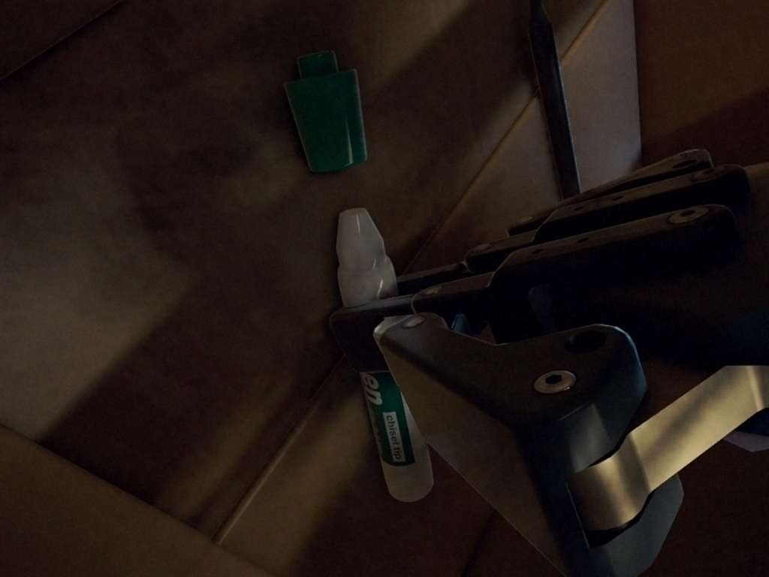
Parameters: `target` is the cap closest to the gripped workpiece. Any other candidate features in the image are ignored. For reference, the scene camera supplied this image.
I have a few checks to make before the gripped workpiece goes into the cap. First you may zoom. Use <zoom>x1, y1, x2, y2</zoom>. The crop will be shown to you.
<zoom>230, 100, 460, 330</zoom>
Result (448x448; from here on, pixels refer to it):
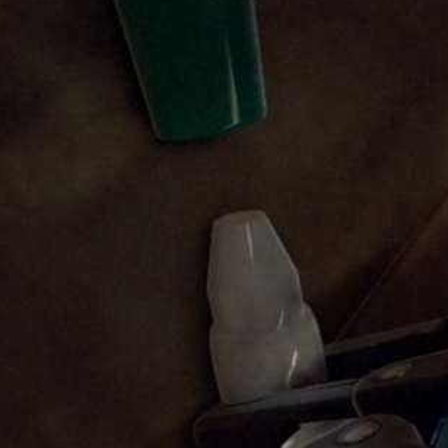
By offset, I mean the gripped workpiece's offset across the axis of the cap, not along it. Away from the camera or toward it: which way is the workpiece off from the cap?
away
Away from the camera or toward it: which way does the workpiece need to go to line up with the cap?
toward
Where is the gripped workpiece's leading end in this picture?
[239, 218]
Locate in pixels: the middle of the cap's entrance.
[212, 125]
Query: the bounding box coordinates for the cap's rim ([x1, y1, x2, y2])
[162, 112, 262, 139]
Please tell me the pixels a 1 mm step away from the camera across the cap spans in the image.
1.1
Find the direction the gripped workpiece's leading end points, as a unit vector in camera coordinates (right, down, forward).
[-0.18, -0.90, -0.40]
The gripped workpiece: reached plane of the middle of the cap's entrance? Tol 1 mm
no
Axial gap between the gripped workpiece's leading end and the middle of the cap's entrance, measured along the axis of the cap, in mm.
14.7 mm
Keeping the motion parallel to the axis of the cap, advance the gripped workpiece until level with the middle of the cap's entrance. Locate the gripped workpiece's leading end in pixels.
[218, 121]
